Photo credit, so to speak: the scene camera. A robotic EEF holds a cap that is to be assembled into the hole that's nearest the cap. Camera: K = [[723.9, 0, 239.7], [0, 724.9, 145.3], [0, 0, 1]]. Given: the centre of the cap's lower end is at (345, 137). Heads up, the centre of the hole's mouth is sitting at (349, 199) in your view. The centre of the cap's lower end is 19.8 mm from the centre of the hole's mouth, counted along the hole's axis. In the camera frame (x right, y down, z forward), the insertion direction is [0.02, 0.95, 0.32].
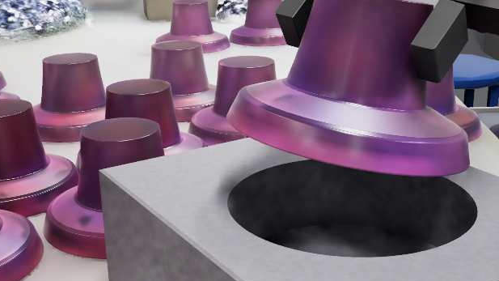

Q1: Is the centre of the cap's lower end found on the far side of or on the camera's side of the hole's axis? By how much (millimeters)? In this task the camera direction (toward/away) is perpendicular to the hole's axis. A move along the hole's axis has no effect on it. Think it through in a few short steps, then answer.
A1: Bottom at (345, 137), hole at (349, 199)
Gap along the axis ≈ 19.8 mm
Pushed straight in, it lands at (344, 193)
Its miss has a component of 6.3 px away from the camera
Scale that way ≈ 1.18 px/mm
Offset = 6.3 / 1.18 = 5.3 mm
=> far side, 5.3 mm
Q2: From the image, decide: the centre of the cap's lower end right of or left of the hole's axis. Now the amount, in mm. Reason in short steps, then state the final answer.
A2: Bottom at (345, 137), hole at (349, 199)
Gap along the axis ≈ 19.8 mm
Pushed straight in, it lands at (344, 193)
Its miss has a component of 5.1 px left
Scale that way ≈ 3.04 px/mm
Offset = 5.1 / 3.04 = 1.7 mm
=> left, 1.7 mm
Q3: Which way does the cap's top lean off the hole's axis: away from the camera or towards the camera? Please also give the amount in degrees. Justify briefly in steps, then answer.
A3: Bottom at (345, 137)
30 mm back along its center line: (364, 46)
If it were straight, that would be at (348, 46)
The difference has a component of 2.0 px away from the camera
At about 0.62 px/mm, that's 2.0 / 0.62 = 3.2 mm
Its top leans asin(3.2 / 30) = 6° that way, so its bottom points towards the camera
=> away, 6°
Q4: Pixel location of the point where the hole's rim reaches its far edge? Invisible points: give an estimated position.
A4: (350, 158)
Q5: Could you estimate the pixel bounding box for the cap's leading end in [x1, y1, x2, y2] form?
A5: [227, 106, 469, 177]
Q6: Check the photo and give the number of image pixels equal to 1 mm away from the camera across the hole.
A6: 1.2
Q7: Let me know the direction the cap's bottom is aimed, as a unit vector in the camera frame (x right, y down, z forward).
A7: [-0.16, 0.96, 0.24]
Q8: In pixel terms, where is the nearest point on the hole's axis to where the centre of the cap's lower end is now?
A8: (351, 142)
